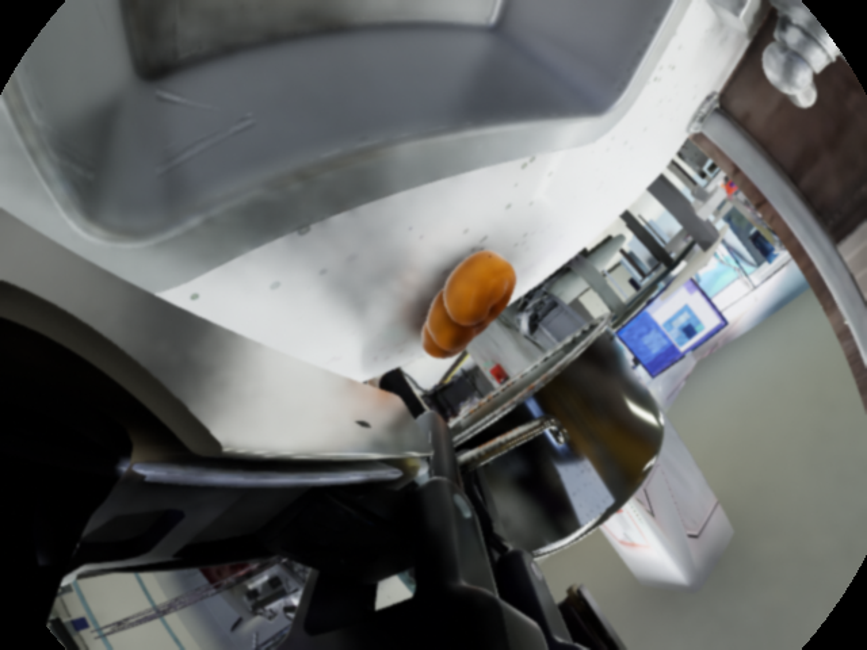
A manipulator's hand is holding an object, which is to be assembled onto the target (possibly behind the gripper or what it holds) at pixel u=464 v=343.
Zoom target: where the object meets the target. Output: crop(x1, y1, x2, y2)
crop(270, 210, 590, 530)
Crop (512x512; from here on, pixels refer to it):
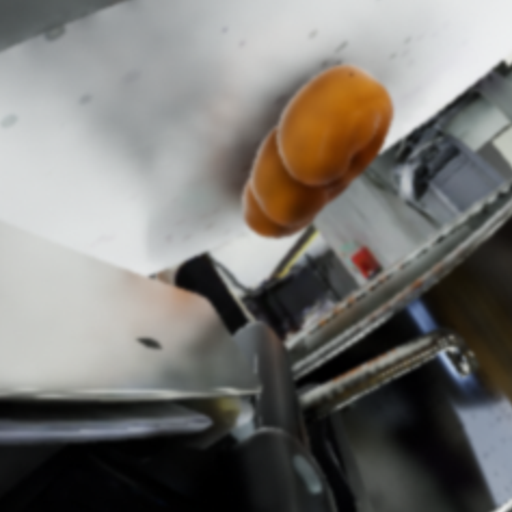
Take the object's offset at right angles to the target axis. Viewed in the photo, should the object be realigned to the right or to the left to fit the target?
Right
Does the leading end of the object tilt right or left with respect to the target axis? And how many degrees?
right, 2 deg
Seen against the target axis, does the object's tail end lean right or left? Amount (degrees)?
left, 2 deg
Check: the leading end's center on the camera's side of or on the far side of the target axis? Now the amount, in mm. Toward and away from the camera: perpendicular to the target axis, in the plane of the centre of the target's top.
Hard to tell from this view: probably between 8 mm to the far side and 23 mm to the far side. I'd look again from closer, or from another side.
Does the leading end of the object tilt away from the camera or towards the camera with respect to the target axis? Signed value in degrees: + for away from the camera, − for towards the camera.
-4
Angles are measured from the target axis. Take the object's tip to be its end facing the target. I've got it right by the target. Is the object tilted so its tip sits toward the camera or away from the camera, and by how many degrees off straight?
Tip toward the camera, 4°
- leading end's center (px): [365, 293]
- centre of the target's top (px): [311, 213]
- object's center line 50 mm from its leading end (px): [455, 420]
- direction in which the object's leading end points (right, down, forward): [-0.57, -0.80, 0.22]
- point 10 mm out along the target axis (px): [332, 240]
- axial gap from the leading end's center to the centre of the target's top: 28 mm
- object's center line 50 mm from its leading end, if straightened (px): [461, 419]
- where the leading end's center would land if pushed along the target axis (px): [310, 221]
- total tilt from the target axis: 4 deg
